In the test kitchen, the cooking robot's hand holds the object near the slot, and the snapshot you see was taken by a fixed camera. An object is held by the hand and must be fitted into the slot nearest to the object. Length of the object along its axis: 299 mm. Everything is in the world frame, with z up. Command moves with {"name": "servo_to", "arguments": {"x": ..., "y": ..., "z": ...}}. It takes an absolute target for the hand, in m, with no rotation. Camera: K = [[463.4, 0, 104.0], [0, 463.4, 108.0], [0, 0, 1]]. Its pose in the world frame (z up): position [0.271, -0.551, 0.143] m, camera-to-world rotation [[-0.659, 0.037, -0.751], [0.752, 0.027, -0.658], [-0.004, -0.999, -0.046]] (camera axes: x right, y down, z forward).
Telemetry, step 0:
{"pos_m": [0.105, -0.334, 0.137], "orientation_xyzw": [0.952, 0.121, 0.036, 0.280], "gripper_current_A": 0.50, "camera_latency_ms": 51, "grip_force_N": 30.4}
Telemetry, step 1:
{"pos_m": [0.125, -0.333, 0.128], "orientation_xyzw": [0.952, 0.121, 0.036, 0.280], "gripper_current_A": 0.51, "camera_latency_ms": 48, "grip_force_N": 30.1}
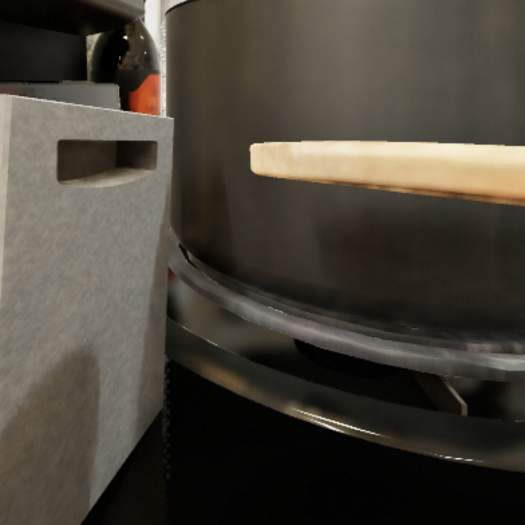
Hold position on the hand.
{"name": "servo_to", "arguments": {"x": 0.125, "y": -0.333, "z": 0.128}}
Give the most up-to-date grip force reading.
30.1 N
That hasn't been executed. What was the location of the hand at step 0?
[0.105, -0.334, 0.137]
